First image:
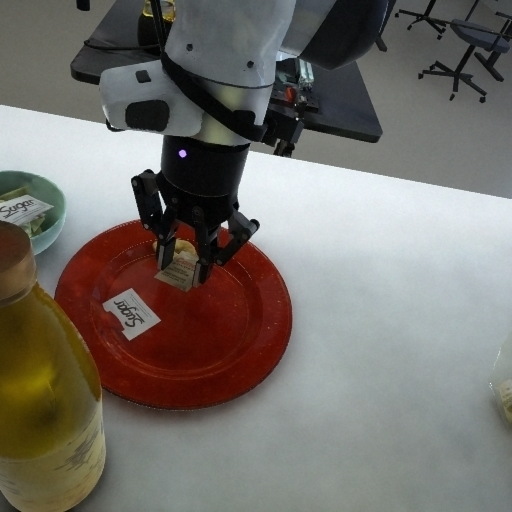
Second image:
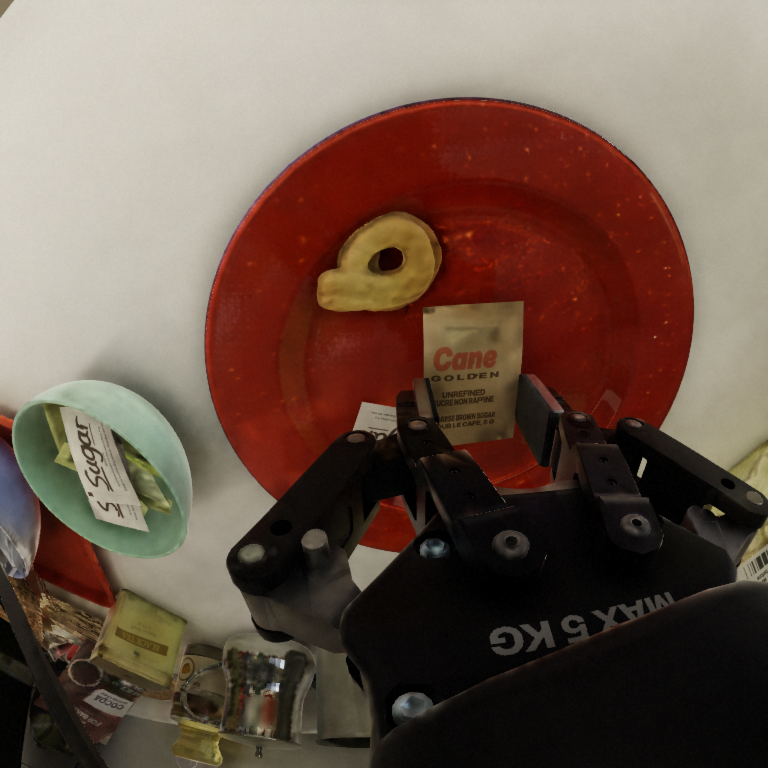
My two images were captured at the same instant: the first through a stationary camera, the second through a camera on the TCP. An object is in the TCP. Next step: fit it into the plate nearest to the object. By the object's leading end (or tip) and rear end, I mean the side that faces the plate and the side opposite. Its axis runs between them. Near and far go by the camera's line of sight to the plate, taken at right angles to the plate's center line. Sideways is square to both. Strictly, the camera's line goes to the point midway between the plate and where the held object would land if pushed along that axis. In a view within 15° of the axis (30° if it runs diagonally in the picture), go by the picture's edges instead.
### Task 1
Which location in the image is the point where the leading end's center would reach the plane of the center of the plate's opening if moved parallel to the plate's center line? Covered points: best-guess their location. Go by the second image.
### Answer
(462, 355)
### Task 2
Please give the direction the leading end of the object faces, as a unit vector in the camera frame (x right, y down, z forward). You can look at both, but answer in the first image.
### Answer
[-0.23, 0.76, 0.61]
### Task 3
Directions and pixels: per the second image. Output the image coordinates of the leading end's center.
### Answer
(472, 377)
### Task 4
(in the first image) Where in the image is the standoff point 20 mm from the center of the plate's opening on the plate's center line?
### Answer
(182, 285)
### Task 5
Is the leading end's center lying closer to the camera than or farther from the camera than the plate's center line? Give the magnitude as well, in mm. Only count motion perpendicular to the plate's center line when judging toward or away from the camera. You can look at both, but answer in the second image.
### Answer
Closer, 22 mm
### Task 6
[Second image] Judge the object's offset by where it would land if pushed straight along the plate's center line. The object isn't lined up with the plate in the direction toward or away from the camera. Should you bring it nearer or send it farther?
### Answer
Farther
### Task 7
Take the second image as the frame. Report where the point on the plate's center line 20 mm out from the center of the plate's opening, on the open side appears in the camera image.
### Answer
(489, 417)
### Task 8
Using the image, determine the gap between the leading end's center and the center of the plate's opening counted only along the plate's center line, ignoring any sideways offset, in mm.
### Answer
20 mm
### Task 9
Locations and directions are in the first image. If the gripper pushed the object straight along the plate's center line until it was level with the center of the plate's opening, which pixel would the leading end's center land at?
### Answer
(183, 281)
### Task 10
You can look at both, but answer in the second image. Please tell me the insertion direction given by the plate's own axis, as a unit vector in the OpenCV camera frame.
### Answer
[-0.04, -0.50, 0.86]
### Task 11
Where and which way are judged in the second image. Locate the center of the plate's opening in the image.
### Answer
(478, 393)
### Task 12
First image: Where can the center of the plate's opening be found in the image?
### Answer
(180, 296)
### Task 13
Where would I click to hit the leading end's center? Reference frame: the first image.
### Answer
(185, 270)
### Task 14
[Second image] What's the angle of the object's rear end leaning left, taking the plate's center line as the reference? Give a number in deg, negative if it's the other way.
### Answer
0
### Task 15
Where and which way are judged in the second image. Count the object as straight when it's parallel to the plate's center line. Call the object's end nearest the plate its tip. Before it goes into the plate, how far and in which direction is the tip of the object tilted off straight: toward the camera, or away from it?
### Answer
8° away from the camera
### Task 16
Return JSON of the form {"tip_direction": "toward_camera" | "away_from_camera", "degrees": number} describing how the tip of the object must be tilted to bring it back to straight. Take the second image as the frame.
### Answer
{"tip_direction": "toward_camera", "degrees": 8}
